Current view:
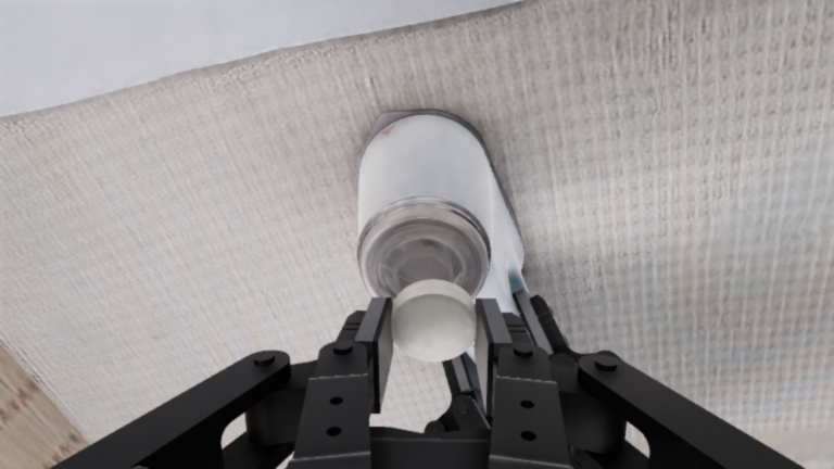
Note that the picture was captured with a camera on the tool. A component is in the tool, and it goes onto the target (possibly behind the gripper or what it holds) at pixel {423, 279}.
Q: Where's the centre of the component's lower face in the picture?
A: [433, 314]

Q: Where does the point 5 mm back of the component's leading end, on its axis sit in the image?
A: [433, 323]

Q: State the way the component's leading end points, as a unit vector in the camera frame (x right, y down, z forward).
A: [0.03, -0.48, 0.88]

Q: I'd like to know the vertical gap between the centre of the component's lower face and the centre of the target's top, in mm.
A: 18.4 mm

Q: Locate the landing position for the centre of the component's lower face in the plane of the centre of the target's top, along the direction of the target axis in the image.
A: [433, 284]

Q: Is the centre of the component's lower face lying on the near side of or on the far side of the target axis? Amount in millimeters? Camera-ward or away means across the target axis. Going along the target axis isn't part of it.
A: Far side, 2.3 mm

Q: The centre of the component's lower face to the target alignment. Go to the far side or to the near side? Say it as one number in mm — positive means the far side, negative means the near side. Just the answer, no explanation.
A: -2.3

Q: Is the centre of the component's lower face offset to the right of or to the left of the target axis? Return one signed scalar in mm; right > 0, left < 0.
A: +4.0

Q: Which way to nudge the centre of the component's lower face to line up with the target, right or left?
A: Left
